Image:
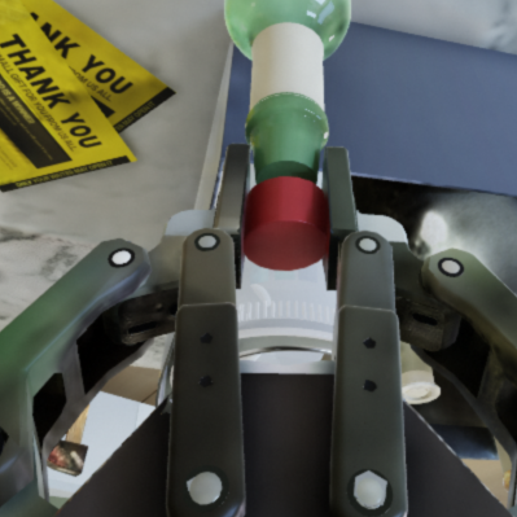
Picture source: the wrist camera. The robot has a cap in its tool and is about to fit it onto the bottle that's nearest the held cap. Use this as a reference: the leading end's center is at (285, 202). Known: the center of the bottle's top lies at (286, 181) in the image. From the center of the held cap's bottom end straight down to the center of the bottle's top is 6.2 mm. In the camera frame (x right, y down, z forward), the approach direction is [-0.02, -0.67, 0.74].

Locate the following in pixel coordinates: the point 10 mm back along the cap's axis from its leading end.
(285, 232)
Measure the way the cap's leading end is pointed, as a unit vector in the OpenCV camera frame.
[-0.02, -0.68, 0.74]
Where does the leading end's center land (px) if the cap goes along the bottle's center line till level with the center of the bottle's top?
(285, 185)
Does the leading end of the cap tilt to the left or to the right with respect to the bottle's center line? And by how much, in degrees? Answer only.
0 deg
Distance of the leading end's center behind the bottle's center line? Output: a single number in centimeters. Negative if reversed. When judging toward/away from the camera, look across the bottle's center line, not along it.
0.2
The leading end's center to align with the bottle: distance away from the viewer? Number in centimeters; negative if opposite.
-0.2
